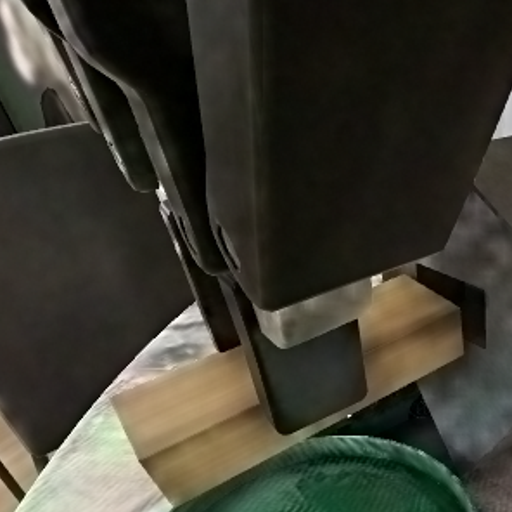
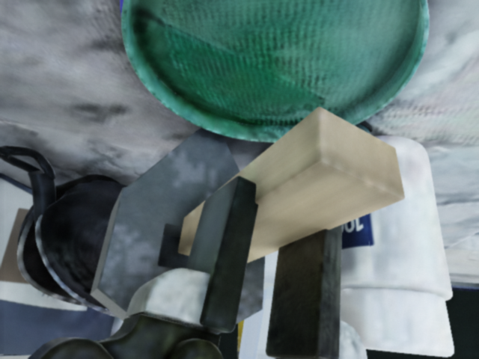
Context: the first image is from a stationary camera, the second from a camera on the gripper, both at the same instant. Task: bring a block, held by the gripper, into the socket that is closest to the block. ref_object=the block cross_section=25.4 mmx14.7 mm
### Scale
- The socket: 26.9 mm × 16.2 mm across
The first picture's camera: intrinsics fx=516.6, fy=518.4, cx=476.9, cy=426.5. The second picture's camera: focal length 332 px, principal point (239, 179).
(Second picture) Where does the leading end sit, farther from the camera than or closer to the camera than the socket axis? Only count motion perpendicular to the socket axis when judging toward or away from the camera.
Farther
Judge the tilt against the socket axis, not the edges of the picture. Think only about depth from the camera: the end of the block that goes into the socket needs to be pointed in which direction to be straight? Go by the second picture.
Away from the camera
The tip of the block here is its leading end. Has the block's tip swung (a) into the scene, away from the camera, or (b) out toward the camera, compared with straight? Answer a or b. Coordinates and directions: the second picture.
b
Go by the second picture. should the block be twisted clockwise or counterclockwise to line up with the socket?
counterclockwise
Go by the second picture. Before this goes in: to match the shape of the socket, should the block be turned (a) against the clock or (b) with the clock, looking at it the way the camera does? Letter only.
a
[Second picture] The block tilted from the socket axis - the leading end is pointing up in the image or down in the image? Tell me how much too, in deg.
Down, 2 degrees
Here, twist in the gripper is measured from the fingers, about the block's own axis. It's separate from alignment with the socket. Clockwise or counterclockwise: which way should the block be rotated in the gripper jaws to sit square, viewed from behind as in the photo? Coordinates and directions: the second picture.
Clockwise
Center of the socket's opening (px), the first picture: (450, 305)
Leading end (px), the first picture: (434, 313)
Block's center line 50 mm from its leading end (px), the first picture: (260, 395)
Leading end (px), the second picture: (210, 243)
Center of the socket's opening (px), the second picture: (195, 250)
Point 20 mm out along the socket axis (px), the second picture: (214, 240)
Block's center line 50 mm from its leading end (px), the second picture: (289, 196)
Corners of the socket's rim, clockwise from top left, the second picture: (165, 223), (228, 236), (224, 276), (157, 265)
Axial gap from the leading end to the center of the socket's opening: 1.4 mm
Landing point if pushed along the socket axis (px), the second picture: (208, 243)
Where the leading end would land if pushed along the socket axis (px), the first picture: (438, 311)
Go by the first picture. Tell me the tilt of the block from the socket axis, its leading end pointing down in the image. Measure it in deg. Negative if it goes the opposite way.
-2
